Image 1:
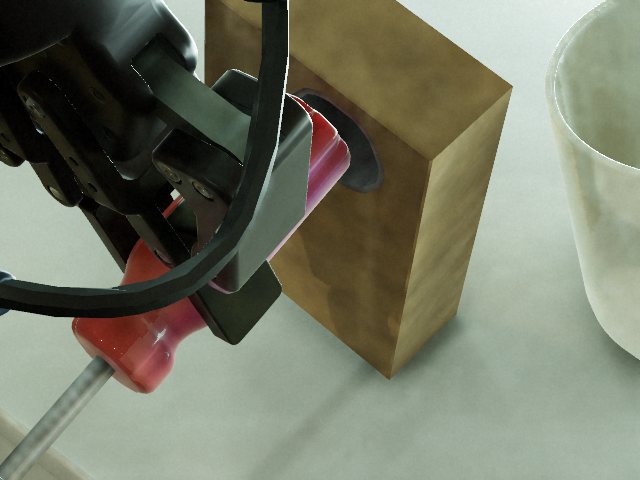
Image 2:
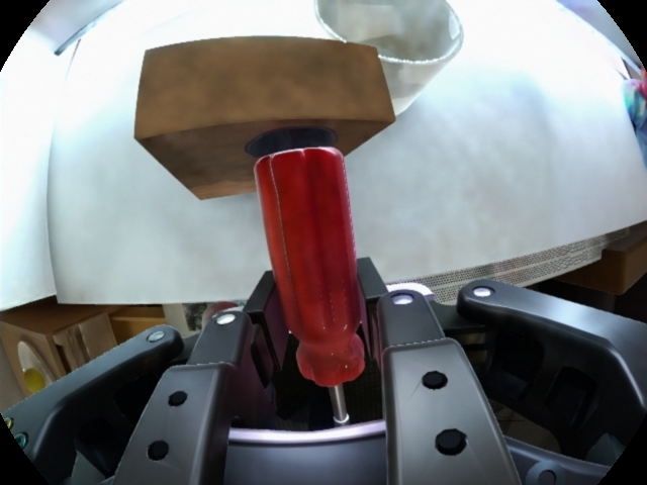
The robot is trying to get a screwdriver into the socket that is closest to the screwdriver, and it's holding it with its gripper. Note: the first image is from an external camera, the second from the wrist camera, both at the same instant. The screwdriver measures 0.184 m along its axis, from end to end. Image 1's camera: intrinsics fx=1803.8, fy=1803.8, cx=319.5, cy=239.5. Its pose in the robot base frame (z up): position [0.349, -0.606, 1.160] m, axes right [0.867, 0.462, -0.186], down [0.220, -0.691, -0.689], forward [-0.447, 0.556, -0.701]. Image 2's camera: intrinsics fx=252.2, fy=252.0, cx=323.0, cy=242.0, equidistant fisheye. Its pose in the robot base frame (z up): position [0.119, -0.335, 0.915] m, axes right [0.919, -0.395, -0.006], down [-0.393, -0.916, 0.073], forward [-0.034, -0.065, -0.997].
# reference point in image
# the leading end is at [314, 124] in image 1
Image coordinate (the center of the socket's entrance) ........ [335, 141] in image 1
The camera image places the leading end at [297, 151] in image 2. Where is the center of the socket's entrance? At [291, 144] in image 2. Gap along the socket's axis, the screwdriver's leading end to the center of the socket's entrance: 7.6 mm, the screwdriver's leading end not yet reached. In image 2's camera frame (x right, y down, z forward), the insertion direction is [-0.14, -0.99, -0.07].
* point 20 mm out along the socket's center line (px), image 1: [287, 183]
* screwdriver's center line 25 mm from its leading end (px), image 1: [256, 190]
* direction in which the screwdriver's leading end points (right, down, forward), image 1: [0.63, -0.73, 0.28]
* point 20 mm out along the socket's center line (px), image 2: [298, 194]
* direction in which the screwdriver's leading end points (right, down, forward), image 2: [-0.14, -0.96, -0.26]
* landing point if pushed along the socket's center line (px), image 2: [294, 130]
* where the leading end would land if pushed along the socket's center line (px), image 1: [333, 108]
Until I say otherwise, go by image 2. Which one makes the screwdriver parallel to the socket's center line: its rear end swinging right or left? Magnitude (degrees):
0.7 degrees left
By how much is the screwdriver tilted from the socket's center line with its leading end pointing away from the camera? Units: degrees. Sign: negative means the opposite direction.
-11.0
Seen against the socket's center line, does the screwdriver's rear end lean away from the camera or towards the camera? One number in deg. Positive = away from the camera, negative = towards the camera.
11.0
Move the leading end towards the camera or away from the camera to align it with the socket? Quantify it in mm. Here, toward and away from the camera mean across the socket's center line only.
14 mm away
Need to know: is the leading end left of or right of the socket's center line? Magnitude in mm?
2 mm right
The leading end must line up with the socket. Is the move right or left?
left
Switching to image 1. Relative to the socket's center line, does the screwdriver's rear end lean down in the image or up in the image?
down
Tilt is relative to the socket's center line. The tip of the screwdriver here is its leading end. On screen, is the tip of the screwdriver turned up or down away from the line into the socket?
up
